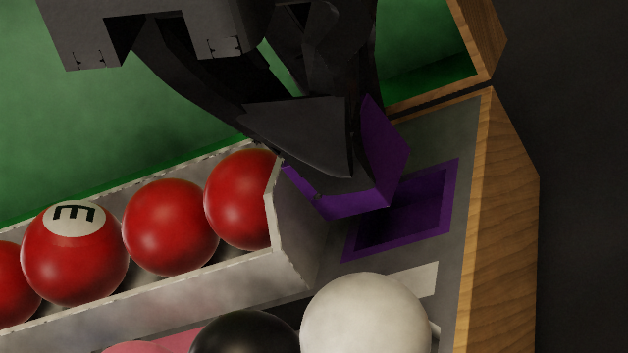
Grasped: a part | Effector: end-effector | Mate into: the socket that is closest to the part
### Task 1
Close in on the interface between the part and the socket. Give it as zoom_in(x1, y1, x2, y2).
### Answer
zoom_in(250, 90, 460, 300)
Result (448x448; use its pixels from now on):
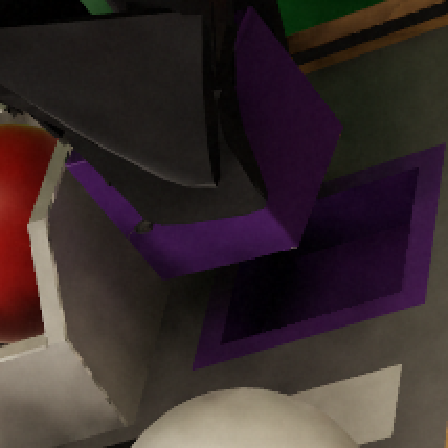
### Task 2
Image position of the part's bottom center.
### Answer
x=254, y=205
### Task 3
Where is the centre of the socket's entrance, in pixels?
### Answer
x=321, y=254
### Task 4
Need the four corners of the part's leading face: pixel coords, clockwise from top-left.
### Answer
x=212, y=164, x=346, y=126, x=300, y=250, x=161, y=284
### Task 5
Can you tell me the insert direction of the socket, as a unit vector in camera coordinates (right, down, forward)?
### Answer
[0.48, 0.74, 0.47]
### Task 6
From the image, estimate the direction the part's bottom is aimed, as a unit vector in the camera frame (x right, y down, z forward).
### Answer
[0.57, 0.68, 0.46]
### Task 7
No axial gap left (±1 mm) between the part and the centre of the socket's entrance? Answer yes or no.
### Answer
no
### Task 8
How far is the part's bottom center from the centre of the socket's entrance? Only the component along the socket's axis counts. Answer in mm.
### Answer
8.1 mm
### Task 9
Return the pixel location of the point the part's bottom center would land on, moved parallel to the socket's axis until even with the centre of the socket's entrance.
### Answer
x=283, y=251
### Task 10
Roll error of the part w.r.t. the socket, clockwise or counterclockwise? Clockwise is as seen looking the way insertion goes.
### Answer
clockwise
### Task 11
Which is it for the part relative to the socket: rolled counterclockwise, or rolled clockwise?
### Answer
clockwise
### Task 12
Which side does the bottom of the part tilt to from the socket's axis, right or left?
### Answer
right
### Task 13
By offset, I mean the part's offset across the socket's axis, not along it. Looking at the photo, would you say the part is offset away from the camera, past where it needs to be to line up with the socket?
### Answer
Yes
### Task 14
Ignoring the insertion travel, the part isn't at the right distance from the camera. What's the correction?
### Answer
Bring it closer to the camera.
